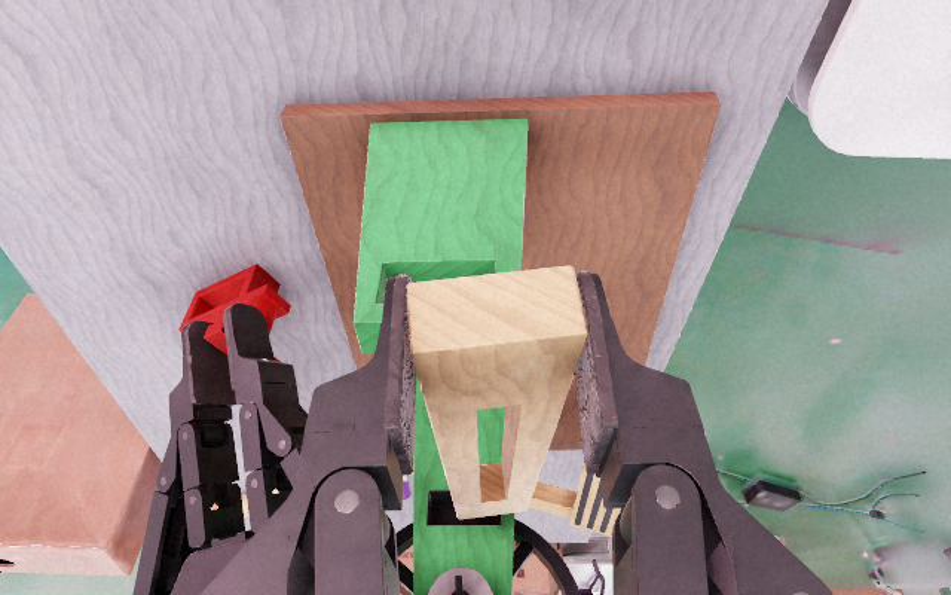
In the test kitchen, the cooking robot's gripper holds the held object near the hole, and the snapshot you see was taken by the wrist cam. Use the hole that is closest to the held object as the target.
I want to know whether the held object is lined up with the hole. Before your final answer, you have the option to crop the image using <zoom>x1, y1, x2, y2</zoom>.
<zoom>320, 270, 630, 580</zoom>
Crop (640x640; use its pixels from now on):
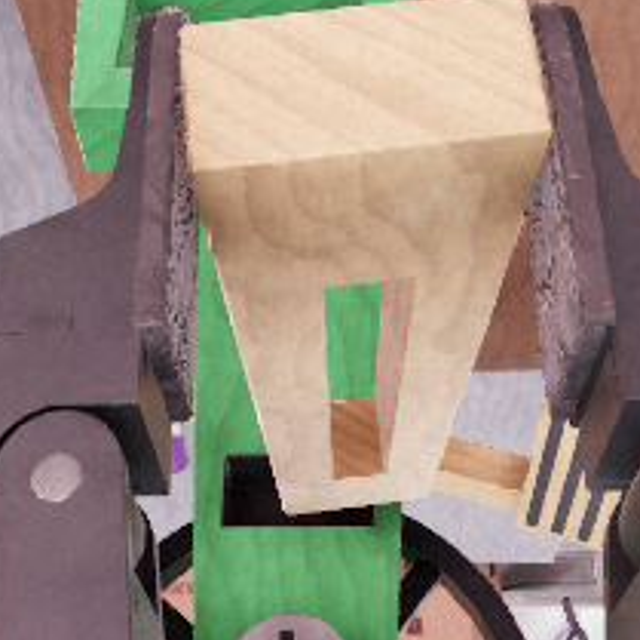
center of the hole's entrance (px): (297,489)
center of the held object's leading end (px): (353,471)
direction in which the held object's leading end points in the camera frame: [0.02, 0.49, 0.87]
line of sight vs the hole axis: 24°
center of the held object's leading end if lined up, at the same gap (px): (295,477)
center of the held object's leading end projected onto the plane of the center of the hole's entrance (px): (353,482)

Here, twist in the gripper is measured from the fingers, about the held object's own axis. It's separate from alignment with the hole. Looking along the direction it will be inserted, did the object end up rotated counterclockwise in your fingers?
Yes

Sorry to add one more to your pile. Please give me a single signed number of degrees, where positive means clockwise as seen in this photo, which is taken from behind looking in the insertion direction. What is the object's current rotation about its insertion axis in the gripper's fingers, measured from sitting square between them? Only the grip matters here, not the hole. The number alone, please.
-6

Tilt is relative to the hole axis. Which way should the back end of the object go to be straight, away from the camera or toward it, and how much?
Away from the camera, 14 degrees.

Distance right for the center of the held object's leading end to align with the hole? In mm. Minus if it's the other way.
-13.7

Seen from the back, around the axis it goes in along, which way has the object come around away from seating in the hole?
Counterclockwise

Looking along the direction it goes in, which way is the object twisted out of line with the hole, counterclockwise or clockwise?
It's twisted 7° counterclockwise out of line.
